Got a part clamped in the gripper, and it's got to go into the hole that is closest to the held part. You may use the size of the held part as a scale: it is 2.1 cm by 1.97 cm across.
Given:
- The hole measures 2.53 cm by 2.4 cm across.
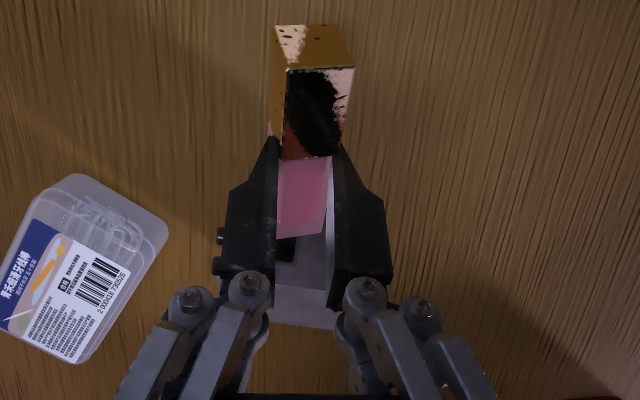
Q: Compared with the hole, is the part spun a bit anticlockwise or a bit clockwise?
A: anticlockwise
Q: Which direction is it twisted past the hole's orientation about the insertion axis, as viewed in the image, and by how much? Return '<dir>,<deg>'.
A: counterclockwise,20
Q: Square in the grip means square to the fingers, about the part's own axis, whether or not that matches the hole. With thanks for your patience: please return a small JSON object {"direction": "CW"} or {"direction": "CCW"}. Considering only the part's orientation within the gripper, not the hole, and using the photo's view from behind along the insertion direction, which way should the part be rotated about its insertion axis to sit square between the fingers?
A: {"direction": "CW"}
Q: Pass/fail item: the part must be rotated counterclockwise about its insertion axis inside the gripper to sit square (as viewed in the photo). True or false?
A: False
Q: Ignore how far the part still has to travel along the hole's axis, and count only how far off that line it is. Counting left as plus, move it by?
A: 9 mm
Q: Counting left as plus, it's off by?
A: -9 mm
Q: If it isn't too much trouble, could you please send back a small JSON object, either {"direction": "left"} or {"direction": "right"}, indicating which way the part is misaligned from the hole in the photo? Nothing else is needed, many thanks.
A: {"direction": "right"}
